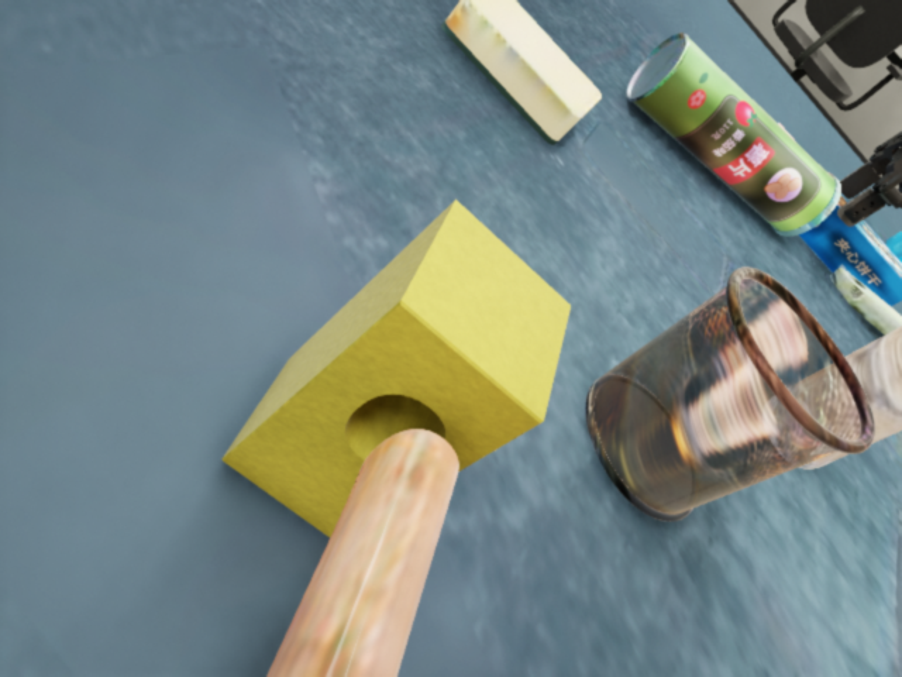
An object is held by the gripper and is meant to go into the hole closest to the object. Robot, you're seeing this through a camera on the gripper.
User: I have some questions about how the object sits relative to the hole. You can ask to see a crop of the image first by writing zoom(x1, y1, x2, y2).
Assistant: zoom(250, 277, 650, 677)
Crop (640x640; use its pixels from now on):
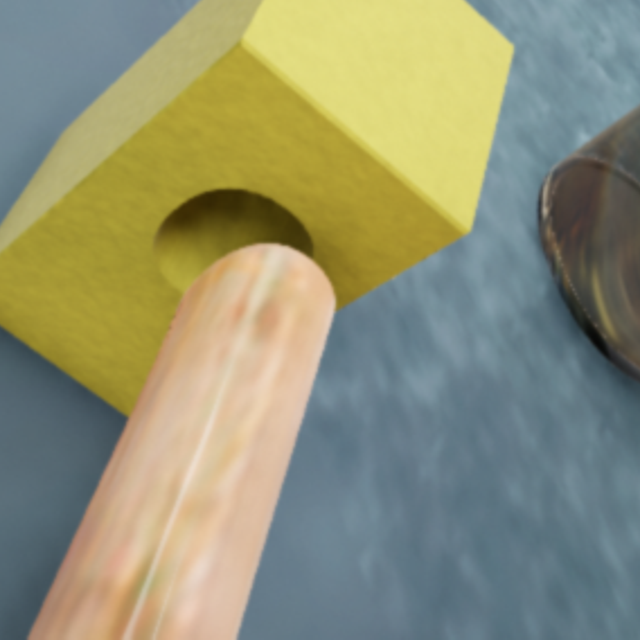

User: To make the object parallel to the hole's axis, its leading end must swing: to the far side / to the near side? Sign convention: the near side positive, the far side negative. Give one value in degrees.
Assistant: 13

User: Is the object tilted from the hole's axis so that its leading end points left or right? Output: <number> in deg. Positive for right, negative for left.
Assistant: -1

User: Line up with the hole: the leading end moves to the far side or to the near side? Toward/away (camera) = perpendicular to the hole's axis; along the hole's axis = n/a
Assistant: Far side

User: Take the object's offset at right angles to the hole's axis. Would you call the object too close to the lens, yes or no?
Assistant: Yes

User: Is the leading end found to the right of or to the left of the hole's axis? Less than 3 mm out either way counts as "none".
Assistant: Right

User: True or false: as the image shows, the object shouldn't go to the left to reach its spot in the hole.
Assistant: False

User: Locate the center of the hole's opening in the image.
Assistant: (231, 252)

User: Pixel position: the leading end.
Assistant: (256, 306)

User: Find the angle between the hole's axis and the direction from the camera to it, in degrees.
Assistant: 50°

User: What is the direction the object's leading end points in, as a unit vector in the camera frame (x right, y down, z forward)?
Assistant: [0.17, -0.45, 0.88]

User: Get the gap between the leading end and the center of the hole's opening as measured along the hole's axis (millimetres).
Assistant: 12.8 mm

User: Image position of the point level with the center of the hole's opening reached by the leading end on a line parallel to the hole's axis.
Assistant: (279, 249)

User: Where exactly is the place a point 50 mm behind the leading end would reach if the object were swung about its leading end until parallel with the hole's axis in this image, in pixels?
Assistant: (138, 596)

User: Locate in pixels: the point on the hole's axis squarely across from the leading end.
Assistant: (206, 308)
